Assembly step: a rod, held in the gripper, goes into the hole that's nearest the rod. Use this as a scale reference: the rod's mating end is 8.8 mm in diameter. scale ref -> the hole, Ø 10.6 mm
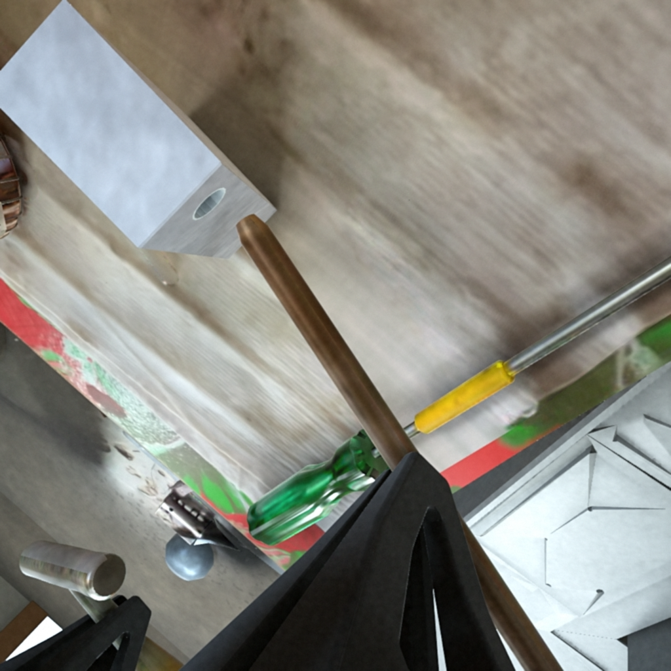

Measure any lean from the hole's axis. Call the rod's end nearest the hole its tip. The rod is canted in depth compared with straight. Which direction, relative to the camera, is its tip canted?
Away from the camera
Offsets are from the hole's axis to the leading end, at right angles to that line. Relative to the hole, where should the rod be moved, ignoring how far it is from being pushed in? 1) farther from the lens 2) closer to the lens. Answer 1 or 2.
2
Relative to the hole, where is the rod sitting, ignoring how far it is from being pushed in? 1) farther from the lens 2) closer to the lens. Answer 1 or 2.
1
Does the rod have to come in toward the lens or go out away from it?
in
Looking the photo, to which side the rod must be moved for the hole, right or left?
Left
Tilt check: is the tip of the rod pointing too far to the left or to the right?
right
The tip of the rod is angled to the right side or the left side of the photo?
It is angled to the right side.
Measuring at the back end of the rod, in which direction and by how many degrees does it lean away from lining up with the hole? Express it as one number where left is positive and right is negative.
+10°
